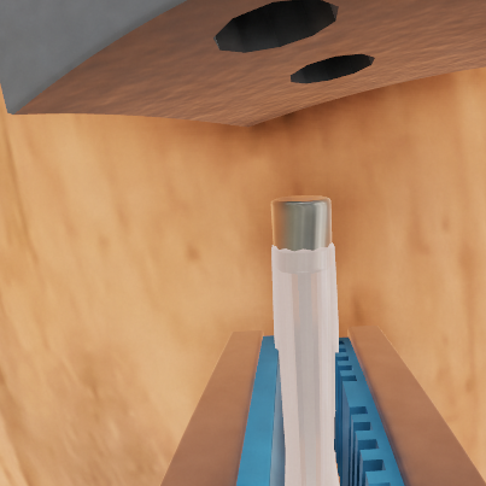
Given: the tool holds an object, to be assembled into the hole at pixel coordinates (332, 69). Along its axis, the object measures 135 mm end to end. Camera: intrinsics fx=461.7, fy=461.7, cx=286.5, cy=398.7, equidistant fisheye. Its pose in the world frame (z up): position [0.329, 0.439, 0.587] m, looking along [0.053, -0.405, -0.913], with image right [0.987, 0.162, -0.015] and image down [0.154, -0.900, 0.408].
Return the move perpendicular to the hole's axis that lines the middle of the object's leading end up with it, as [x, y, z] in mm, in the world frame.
[9.1, 4.2, -0.1]

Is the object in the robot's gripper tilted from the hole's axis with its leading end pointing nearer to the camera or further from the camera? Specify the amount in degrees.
nearer, 6.5°

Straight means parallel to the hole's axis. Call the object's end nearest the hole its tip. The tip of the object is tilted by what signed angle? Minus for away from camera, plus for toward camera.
+6.5°

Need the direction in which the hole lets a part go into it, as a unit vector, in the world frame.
[-0.42, 0.91, 0.00]

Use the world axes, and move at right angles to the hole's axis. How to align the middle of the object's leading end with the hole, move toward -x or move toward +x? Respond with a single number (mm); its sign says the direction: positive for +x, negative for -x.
9.1

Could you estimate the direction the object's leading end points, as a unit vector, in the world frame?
[-0.21, 0.97, 0.13]

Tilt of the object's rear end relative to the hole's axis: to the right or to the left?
left

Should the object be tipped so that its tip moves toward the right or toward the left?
Its tip should move toward the left.

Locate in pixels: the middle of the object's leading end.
(300, 198)

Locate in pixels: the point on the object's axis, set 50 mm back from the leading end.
(310, 463)

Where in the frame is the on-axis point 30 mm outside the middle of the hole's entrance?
(383, 254)

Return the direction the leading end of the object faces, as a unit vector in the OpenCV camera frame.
[-0.05, -0.85, -0.52]

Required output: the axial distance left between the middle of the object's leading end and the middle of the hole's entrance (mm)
18.5 mm

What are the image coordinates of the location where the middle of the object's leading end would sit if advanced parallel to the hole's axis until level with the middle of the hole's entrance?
(266, 84)

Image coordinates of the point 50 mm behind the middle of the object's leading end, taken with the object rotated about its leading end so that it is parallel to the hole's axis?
(370, 475)

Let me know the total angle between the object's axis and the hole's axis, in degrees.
14.7°
